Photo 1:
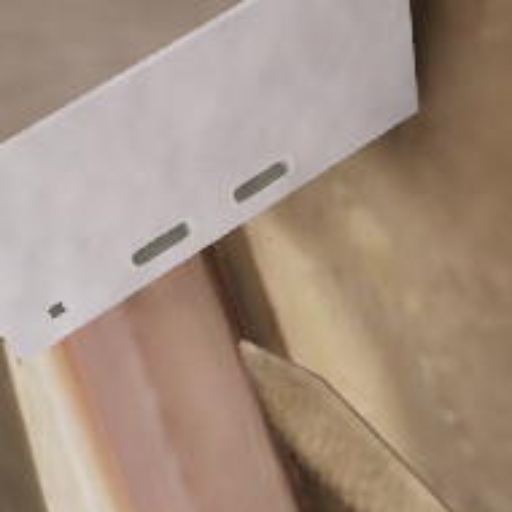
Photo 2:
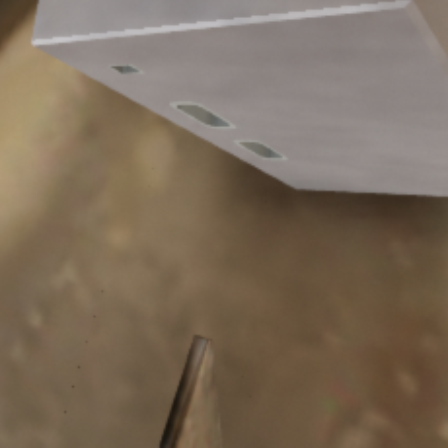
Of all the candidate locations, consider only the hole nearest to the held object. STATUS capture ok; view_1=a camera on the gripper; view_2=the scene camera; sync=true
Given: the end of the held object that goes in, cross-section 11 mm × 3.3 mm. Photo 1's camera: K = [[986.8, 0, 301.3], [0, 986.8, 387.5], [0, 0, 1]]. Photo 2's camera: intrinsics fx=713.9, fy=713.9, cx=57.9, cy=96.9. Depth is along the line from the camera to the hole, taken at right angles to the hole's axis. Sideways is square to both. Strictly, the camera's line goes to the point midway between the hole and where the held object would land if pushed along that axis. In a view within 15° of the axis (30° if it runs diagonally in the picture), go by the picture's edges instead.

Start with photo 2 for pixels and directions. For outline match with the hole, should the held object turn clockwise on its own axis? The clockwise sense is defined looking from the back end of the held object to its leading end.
yes
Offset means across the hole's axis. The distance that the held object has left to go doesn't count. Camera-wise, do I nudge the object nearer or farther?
farther
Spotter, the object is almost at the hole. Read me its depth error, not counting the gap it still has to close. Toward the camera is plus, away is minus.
+2.9 mm
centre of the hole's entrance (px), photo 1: (161, 244)
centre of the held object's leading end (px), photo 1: (242, 344)
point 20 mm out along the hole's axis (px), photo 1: (222, 315)
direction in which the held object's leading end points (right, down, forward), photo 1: [-0.61, -0.64, 0.46]
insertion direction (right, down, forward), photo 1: [-0.56, -0.65, 0.51]
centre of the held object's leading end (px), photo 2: (203, 337)
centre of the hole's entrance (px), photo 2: (203, 116)
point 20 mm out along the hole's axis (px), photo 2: (188, 257)
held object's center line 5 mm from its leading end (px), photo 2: (198, 377)
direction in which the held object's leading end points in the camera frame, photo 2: [0.16, -0.97, 0.18]
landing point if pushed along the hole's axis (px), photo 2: (225, 113)
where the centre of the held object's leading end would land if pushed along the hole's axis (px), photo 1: (148, 233)
